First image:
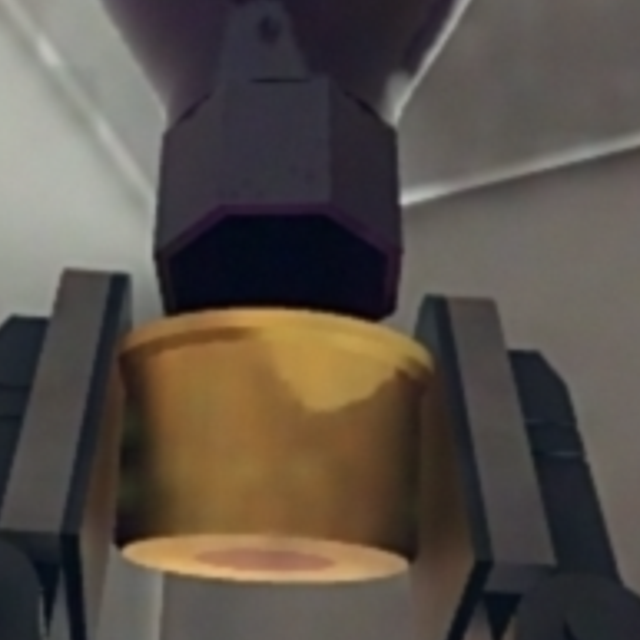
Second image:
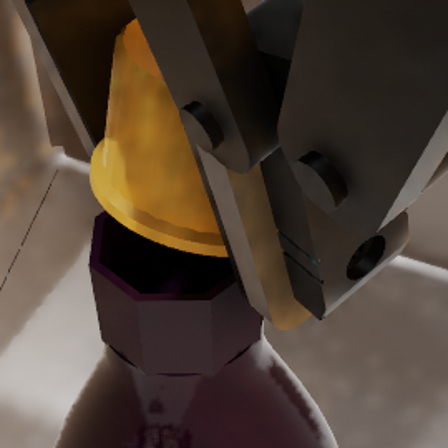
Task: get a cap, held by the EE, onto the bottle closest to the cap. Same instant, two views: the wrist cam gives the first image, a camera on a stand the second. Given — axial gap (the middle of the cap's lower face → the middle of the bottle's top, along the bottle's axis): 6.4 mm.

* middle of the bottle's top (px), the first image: (278, 284)
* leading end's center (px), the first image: (272, 369)
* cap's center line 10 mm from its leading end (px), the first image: (268, 463)
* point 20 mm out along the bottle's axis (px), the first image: (275, 458)
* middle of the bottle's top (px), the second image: (175, 239)
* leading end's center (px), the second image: (207, 186)
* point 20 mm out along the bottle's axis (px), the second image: (166, 123)
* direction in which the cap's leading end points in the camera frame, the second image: [-0.16, 0.74, 0.66]
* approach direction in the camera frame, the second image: [0.03, 0.64, 0.77]
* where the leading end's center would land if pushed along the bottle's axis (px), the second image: (208, 221)
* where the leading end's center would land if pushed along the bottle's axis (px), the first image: (273, 319)
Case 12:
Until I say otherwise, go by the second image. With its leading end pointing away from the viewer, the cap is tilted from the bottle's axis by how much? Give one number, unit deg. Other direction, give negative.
-8
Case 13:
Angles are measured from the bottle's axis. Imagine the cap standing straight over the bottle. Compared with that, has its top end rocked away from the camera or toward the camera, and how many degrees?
Away from the camera, 8 degrees.
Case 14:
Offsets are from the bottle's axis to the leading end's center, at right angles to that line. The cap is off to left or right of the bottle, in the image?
Right
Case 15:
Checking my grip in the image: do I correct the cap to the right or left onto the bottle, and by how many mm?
Left, 4.9 mm
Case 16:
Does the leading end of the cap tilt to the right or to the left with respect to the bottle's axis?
left
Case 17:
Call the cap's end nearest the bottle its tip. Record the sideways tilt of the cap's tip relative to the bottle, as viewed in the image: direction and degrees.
Left, 12°
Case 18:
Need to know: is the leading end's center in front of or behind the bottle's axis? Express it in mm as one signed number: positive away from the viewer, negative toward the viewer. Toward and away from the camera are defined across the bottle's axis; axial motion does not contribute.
3.4
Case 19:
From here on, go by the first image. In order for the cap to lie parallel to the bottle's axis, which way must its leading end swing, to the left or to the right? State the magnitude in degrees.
1° left
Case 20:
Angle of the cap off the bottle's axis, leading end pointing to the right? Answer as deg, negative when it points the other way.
1
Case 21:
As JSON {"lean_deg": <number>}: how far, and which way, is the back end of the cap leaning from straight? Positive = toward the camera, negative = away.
{"lean_deg": -14}
